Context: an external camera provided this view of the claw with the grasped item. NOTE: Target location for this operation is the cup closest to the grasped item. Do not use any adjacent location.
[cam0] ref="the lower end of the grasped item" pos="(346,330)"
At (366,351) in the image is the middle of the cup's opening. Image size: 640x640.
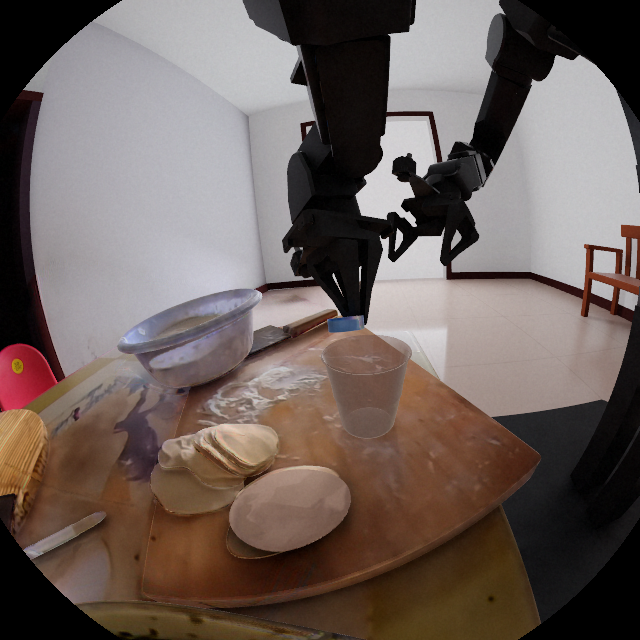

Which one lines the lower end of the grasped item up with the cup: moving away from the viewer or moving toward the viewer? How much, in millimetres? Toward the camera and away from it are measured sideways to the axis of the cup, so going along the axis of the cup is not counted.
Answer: 32.8 mm toward
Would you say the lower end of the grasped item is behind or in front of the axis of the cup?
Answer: behind
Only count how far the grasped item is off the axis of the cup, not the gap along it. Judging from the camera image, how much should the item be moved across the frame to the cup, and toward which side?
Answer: 15.7 mm toward the right
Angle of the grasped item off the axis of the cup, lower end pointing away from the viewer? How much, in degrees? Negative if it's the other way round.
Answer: -17
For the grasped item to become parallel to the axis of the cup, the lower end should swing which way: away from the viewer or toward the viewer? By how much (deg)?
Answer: 17° away
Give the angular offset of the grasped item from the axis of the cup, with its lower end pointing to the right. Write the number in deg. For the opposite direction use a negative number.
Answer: 2
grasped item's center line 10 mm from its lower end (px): (345,320)
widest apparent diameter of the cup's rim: 89 px
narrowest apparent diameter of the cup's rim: 38 px
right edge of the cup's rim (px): (409,347)
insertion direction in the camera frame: [0.11, 0.95, 0.29]
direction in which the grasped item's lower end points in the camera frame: [0.11, 0.99, 0.00]
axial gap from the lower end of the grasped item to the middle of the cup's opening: 6.8 mm
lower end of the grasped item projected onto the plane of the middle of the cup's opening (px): (347,337)
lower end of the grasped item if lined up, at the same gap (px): (365,343)
